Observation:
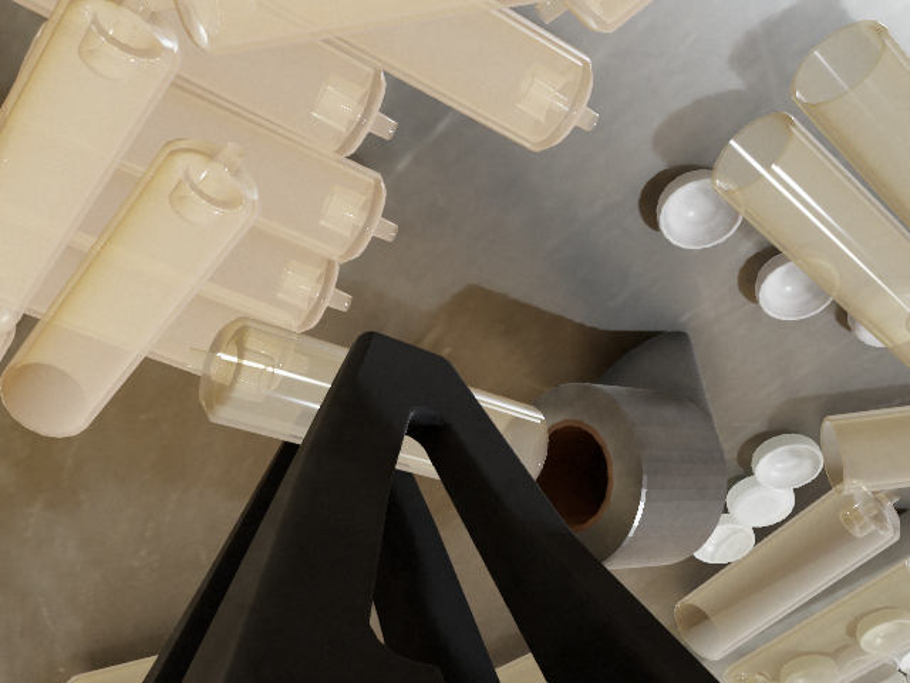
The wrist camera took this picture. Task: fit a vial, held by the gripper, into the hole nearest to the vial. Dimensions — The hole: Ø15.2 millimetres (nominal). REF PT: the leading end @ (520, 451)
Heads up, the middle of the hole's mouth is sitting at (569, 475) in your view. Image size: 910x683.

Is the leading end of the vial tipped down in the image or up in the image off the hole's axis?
down
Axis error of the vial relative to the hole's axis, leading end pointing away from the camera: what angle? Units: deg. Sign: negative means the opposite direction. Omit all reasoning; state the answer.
-9.3
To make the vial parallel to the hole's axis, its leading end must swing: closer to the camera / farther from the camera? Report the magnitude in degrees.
farther, 9.3 degrees
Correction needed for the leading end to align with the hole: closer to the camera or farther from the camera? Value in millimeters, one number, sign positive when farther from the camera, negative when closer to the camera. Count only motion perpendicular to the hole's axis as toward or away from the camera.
-7.1
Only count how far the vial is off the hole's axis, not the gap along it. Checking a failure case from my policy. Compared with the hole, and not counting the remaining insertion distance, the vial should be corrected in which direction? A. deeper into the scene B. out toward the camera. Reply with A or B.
B
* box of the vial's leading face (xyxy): [493, 406, 550, 498]
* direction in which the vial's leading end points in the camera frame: [0.83, 0.28, 0.49]
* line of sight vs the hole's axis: 42.4 degrees
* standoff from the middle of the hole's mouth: 3.3 mm
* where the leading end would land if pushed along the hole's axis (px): (535, 452)
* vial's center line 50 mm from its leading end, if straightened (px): (230, 442)
